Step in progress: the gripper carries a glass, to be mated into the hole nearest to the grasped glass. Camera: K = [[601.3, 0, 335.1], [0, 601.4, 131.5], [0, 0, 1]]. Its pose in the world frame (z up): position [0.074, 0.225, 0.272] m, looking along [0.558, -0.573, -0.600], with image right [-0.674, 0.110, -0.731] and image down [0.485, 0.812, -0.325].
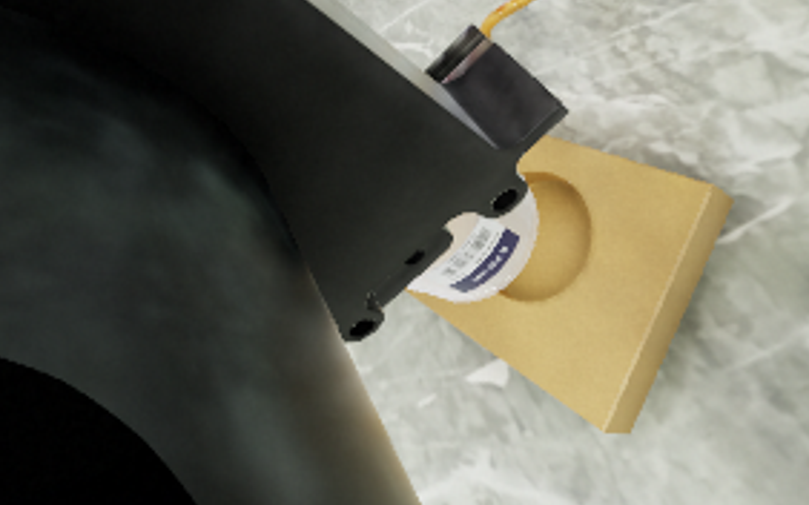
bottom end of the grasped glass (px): (471, 231)

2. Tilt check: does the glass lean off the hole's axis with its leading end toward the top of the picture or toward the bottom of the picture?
down

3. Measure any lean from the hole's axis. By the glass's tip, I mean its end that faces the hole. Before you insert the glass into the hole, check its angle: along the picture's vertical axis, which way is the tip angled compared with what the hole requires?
Down
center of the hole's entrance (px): (527, 234)
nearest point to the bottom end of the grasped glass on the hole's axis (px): (454, 204)

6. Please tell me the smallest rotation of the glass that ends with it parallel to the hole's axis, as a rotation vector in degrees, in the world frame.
[-7, 5, 0]
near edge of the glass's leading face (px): (531, 255)

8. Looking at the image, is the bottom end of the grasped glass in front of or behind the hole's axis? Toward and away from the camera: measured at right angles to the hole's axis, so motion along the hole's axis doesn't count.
in front

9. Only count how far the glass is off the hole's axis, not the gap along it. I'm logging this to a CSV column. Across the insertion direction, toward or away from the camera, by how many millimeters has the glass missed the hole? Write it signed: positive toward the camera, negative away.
11.3

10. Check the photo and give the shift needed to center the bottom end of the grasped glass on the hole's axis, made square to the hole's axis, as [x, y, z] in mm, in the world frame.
[4.1, -12.3, 0.0]
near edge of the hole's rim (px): (587, 257)

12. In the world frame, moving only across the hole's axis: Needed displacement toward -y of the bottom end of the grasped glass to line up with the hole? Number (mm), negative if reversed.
+12.3
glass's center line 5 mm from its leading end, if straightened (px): (462, 227)
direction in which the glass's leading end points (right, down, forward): [0.68, 0.45, 0.58]
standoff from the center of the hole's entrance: 48.1 mm
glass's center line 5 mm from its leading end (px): (463, 225)
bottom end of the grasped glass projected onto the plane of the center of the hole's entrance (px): (545, 259)

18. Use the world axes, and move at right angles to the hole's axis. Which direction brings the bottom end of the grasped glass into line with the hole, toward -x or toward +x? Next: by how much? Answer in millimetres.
4.1 mm +x
